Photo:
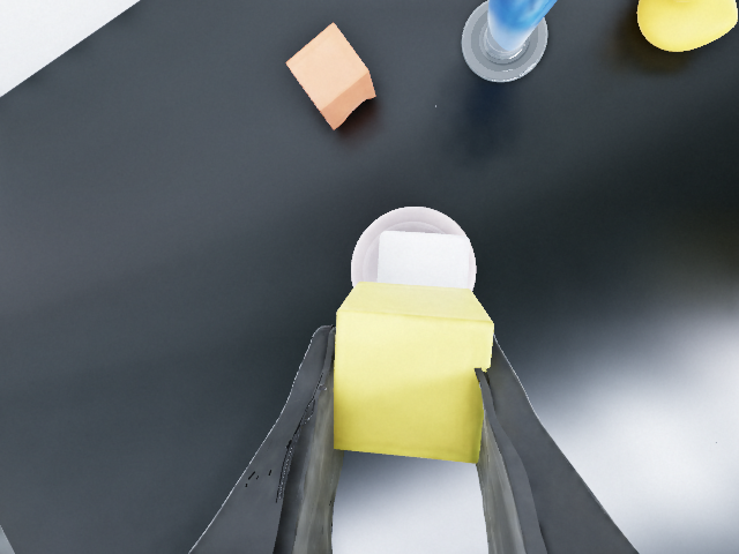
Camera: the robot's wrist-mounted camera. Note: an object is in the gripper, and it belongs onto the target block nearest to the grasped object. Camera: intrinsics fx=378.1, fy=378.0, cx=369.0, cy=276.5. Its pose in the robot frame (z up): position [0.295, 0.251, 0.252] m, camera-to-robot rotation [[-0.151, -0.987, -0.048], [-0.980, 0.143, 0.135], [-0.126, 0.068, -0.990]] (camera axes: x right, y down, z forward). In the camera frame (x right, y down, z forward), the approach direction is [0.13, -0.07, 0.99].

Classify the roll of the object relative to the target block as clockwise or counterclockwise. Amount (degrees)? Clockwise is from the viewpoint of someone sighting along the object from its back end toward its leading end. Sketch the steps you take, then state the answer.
Across its leading end, its midline runs from [355, 334] to [465, 343]
Matched to the target block, that would run from [355, 334] to [465, 343]
So it's rolled about 0°
Answer: 0°
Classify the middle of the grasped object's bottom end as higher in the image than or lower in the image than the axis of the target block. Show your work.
Leading end at [409, 338], target block at [422, 277]
Gap along the axis ≈ 23.8 mm
Pushed straight on, it lands at [411, 324]
Its miss has a component of 47.0 px down in the image
Scale that way ≈ 2.66 px/mm
Offset = 47.0 / 2.66 = 17.7 mm
Answer: lower
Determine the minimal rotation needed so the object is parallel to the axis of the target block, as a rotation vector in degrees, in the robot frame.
[0, 7, 0]
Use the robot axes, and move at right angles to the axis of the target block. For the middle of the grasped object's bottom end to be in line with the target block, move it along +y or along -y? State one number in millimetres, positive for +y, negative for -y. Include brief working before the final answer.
Move right ≈ 3.9 mm, along [-0.15, -0.99, 0.00]
Move down in the image ≈ -17.6 mm, along [-0.99, 0.15, 0.00]
y: 3.9 × -0.99 + -17.6 × 0.15 = -6.5 mm
Answer: -6.5
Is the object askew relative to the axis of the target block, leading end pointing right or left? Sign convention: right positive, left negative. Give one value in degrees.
-1
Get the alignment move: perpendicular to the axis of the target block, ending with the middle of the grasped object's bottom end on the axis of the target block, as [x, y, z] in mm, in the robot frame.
[16.8, -6.6, 0.0]
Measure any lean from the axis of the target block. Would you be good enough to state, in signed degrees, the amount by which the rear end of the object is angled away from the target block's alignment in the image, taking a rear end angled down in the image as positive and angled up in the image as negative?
+7°
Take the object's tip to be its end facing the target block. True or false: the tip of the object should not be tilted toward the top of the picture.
True
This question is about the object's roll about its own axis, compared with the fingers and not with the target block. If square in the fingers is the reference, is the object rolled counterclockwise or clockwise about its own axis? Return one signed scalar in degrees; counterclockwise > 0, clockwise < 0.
-7
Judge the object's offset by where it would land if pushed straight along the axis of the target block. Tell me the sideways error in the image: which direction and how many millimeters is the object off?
Left, 3.9 mm
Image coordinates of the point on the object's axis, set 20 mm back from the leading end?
[409, 365]
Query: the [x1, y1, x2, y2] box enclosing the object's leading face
[353, 280, 471, 395]
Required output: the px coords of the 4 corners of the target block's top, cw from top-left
[381, 231], [470, 236], [463, 323], [375, 315]
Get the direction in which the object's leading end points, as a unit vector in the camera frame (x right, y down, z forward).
[0.11, -0.19, 0.98]
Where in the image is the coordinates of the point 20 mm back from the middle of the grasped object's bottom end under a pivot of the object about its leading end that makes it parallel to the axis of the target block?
[408, 356]
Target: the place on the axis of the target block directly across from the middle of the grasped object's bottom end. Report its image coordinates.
[423, 282]
